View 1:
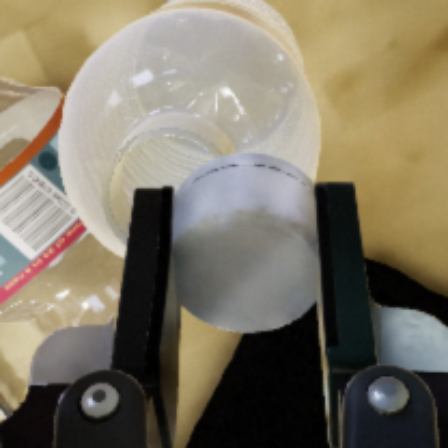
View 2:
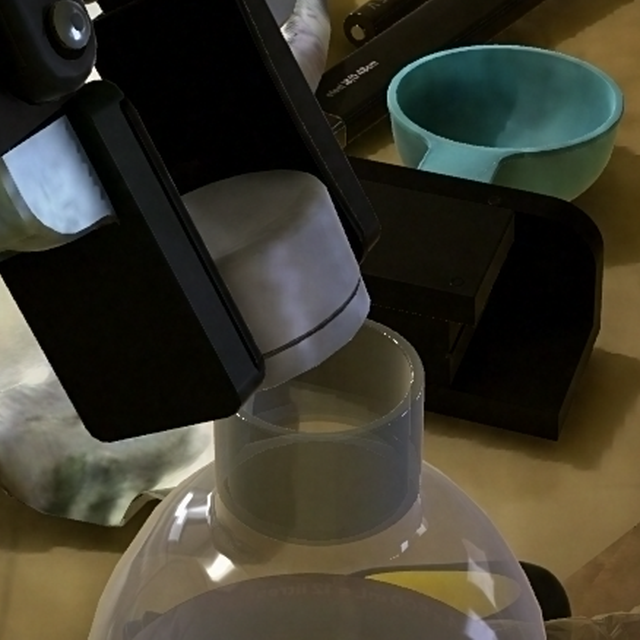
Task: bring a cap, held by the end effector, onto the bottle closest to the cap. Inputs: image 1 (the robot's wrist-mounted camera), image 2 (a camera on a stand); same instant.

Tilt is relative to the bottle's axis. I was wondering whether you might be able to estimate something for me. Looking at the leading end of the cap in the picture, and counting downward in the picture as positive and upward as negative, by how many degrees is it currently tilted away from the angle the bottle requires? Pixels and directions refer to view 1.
-22°
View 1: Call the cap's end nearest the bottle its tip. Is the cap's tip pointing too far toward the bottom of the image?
No
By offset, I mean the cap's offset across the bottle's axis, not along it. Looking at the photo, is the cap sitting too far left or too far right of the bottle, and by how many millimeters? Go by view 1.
Too far right, 15.4 mm
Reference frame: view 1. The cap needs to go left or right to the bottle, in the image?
Left
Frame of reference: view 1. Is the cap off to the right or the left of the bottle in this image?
The right
